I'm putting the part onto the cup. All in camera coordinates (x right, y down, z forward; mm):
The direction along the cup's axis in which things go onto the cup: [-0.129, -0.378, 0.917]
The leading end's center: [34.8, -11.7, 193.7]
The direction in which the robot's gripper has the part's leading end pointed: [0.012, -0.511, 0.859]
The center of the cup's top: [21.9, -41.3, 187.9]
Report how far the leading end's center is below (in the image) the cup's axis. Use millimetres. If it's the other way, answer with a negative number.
30

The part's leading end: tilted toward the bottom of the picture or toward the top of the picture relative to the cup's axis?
Up

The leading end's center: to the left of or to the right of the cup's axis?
Right

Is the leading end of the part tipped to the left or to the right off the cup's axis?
Right
